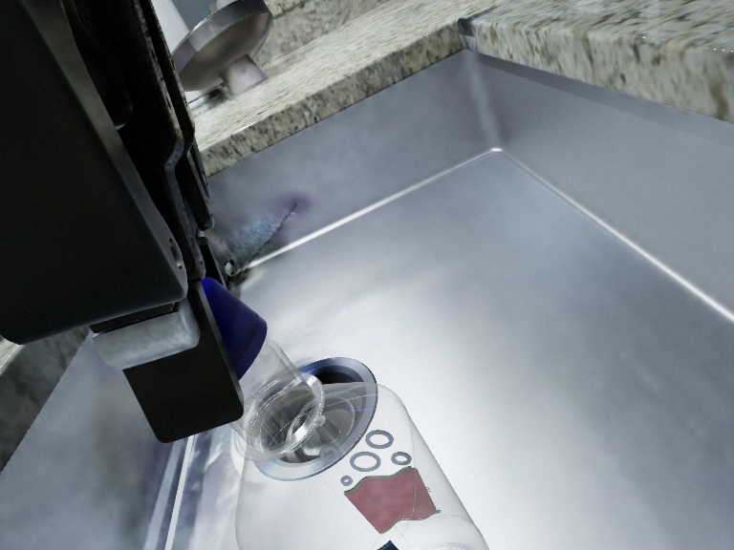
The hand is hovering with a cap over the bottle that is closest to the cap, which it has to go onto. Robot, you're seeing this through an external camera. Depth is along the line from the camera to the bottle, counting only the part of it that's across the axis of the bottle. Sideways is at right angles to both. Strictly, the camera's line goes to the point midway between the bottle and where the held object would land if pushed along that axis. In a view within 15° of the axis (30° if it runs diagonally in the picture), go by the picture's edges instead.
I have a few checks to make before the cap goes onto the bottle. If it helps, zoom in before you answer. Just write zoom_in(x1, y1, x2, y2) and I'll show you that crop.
zoom_in(160, 300, 320, 460)
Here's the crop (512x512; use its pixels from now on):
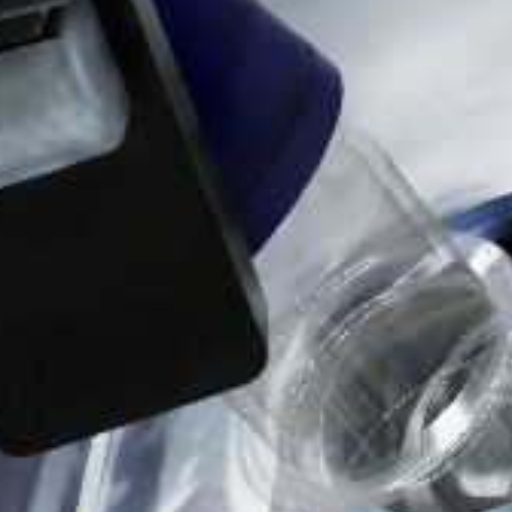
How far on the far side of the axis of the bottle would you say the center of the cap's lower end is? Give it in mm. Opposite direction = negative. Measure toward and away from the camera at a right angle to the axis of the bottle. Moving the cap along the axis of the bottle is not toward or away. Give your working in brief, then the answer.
Leading end at [220, 197], bottle at [265, 227]
Gap along the axis ≈ 4.4 mm
Pushed straight on, it lands at [247, 228]
Its miss has a component of 11.3 px away from the camera
Scale that way ≈ 5.75 px/mm
Offset = 11.3 / 5.75 = 2.0 mm
Answer: 2.0
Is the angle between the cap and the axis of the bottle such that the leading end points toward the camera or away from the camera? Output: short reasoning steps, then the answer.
If it were straight, the cap would be seen about 60° from end-on
It's seen about 70° from end-on
Its tail end leans 70 - 60 = 10° away from the camera, so its leading end points toward the camera
Answer: Toward
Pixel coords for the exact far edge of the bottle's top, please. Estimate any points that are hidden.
[220, 175]
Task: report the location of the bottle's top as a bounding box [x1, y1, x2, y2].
[143, 125, 387, 343]
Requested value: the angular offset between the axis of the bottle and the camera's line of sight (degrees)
58°
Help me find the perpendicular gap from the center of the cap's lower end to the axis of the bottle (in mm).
2.3 mm
